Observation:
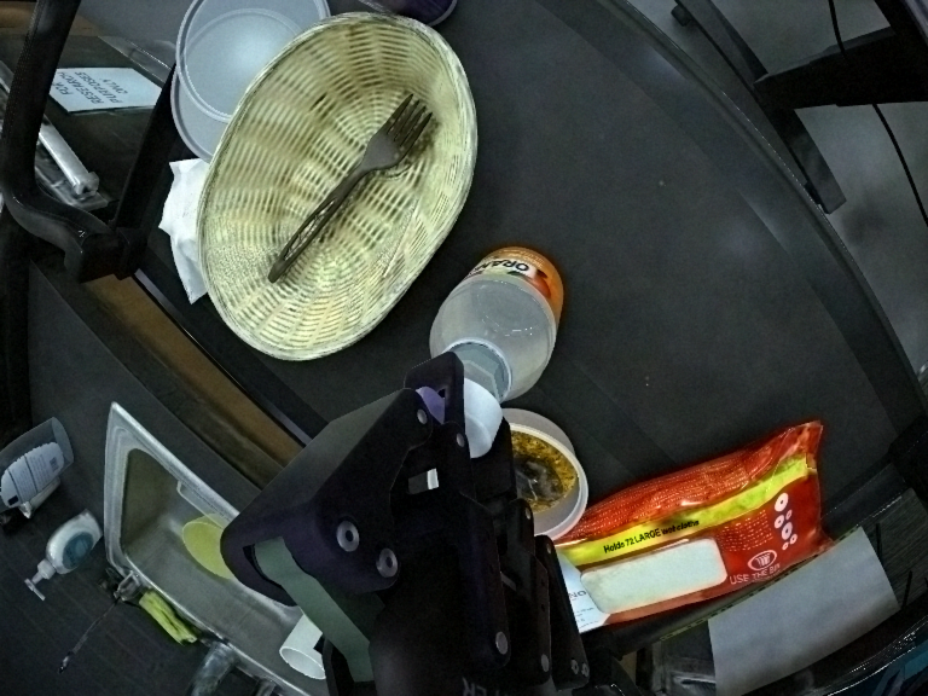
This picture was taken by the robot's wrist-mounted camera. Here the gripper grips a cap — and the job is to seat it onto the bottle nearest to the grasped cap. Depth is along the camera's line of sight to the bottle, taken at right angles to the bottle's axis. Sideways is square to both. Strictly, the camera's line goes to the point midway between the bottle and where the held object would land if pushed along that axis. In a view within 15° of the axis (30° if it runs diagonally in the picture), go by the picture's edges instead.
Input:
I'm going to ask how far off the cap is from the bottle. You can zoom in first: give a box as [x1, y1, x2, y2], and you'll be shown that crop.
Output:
[400, 310, 550, 460]
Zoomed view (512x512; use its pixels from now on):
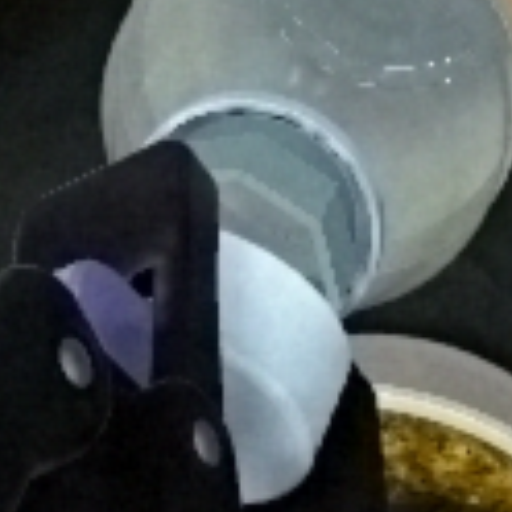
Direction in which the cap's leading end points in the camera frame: [0.35, -0.68, 0.65]
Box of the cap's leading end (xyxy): [64, 214, 350, 415]
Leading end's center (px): (204, 320)
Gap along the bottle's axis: 9 mm
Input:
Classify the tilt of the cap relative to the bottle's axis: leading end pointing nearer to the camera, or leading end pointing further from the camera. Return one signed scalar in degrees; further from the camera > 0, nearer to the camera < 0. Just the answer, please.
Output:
-22
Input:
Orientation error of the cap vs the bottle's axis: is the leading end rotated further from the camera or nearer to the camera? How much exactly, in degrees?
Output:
22° nearer
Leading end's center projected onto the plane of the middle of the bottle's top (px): (224, 281)
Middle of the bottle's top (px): (221, 279)
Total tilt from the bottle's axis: 22°
